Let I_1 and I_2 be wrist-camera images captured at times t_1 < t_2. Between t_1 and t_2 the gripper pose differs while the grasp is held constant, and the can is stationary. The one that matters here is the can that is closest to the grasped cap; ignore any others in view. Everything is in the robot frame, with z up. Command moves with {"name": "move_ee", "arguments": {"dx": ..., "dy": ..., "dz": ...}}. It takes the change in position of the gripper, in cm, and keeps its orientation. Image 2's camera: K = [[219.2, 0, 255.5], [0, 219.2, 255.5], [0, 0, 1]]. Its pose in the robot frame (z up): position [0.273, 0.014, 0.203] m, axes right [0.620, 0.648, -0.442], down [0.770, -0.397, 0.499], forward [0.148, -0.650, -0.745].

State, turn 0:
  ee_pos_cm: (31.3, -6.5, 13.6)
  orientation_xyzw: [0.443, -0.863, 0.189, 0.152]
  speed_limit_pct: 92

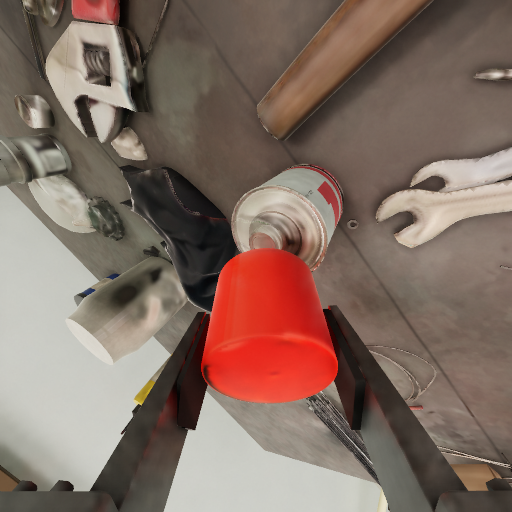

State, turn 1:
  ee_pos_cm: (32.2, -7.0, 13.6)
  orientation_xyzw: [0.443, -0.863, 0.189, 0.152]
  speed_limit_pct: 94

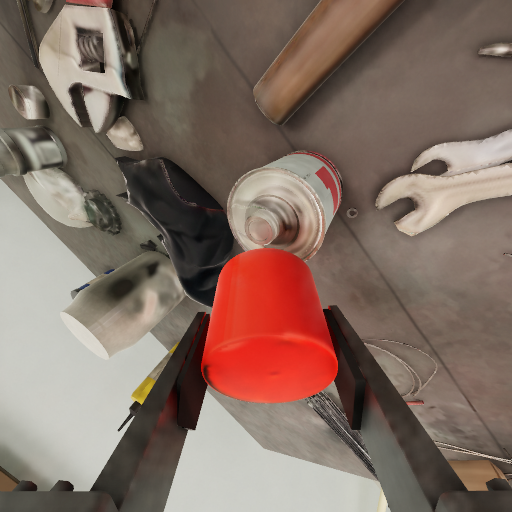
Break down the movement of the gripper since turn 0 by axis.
(0.9, -0.5, 0.0)
